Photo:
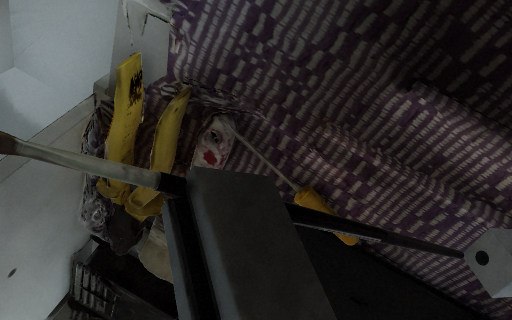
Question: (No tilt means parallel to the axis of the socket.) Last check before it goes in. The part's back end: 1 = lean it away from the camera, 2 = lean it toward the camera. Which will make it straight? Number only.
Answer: 1
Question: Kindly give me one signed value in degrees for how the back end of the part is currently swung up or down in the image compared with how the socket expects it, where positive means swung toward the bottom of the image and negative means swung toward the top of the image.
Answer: -7°
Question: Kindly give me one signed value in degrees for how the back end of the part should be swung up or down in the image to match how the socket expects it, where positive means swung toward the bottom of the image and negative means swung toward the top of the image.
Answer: +7°
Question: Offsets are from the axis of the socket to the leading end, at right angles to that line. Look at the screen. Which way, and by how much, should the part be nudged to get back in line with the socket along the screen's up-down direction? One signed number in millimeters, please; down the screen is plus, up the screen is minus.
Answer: +1 mm
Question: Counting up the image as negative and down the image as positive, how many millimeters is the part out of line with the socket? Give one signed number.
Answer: -1 mm
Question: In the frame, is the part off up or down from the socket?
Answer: up
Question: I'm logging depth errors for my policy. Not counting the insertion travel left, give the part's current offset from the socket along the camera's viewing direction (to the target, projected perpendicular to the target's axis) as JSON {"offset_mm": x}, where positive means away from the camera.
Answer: {"offset_mm": 6}
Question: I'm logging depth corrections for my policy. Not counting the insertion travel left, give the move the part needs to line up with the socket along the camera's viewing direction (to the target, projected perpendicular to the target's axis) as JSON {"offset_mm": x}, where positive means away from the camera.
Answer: {"offset_mm": -6}
